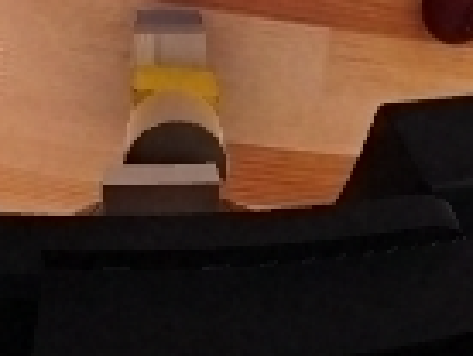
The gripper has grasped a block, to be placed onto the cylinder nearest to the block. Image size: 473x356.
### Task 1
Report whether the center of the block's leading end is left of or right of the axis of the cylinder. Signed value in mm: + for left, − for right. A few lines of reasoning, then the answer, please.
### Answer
Leading end at (160, 213), cylinder at (176, 168)
Gap along the axis ≈ 13.5 mm
Pushed straight on, it lands at (160, 191)
Its miss has a component of 16.2 px left
Scale that way ≈ 3.47 px/mm
Offset = 16.2 / 3.47 = 4.7 mm
Answer: 4.7

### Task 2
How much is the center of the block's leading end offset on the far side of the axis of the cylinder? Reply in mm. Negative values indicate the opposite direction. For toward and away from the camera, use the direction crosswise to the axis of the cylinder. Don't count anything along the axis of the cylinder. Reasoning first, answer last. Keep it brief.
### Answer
Leading end at (160, 213), cylinder at (176, 168)
Gap along the axis ≈ 13.5 mm
Pushed straight on, it lands at (160, 191)
Its miss has a component of 22.4 px away from the camera
Scale that way ≈ 3.04 px/mm
Offset = 22.4 / 3.04 = 7.4 mm
Answer: 7.4

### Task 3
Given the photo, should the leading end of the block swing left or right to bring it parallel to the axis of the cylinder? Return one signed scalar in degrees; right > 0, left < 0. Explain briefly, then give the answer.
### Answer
Leading end at (160, 213)
10 mm back along its center line: (161, 229)
If it were straight, that would be at (161, 231)
The difference has a component of 0.7 px right
At about 3.91 px/mm, that's 0.7 / 3.91 = 0.2 mm
Its back end leans asin(0.2 / 10) = 1° that way, so its leading end points left
Answer: 1
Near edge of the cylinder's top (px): (174, 119)
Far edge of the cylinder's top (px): (177, 214)
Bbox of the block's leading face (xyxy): [104, 162, 215, 259]
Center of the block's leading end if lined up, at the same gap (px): (177, 189)
